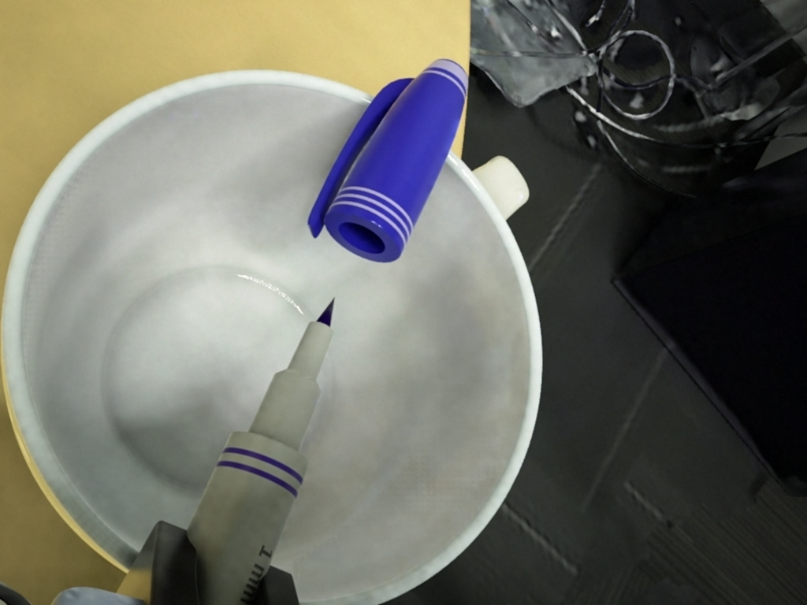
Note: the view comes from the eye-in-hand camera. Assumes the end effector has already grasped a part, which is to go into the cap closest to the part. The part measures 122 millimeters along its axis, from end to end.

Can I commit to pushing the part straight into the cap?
No. Swing the part's back end 4° left and 5° away from the camera, pivoting on its leading end. Then push it straight in.
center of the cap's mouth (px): (361, 238)
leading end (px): (334, 296)
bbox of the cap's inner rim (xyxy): [338, 222, 385, 253]
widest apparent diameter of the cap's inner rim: 52 px
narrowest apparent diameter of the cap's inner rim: 22 px
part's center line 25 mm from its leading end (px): (289, 403)
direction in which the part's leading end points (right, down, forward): [0.31, -0.83, 0.47]
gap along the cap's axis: 14.1 mm
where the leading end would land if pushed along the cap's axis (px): (363, 242)
